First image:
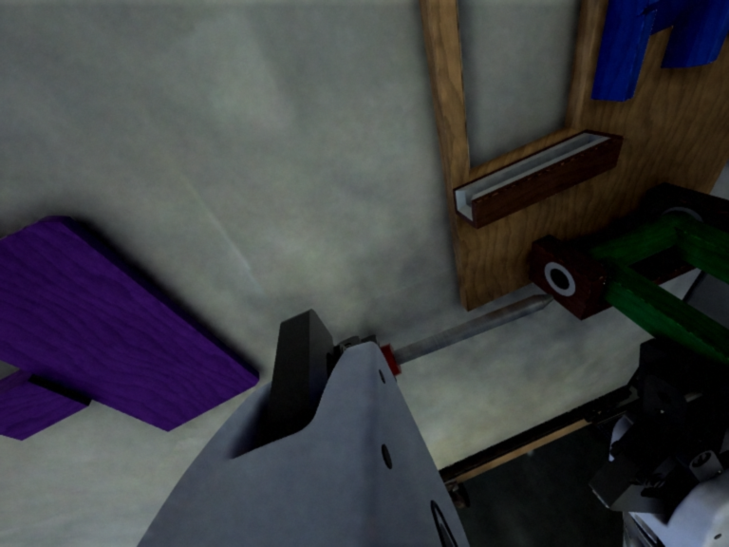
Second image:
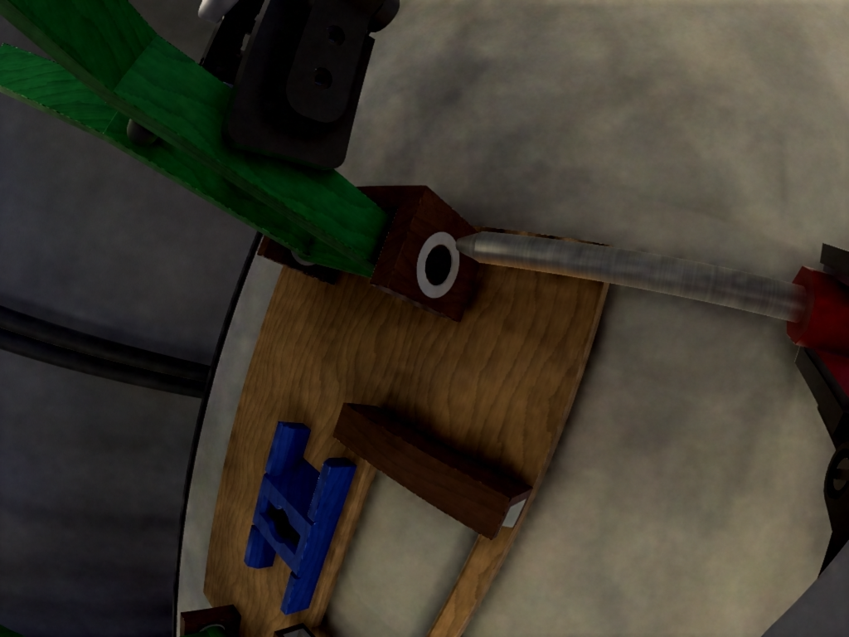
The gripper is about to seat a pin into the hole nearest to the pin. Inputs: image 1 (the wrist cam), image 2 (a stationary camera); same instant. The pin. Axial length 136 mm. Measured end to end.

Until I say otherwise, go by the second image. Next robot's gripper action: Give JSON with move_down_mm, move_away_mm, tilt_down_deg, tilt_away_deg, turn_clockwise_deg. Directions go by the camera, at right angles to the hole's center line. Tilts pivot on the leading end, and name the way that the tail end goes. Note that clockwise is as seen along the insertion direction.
{"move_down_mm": 7.2, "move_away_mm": 2.5, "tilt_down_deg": 2, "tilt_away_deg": -6, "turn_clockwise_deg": 0}
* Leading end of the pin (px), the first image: (552, 296)
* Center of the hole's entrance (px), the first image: (559, 279)
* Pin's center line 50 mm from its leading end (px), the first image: (468, 329)
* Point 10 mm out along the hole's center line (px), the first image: (543, 286)
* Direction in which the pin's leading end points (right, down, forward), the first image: [0.91, -0.40, -0.12]
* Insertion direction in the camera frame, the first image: [0.91, -0.41, 0.00]
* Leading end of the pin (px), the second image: (457, 244)
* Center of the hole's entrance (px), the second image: (438, 265)
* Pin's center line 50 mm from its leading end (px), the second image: (632, 268)
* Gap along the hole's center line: 8 mm
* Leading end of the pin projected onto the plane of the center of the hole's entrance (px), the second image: (437, 241)
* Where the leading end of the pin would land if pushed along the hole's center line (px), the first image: (564, 291)

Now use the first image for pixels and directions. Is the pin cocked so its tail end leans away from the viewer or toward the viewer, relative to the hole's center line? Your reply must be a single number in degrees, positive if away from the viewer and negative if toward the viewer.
6
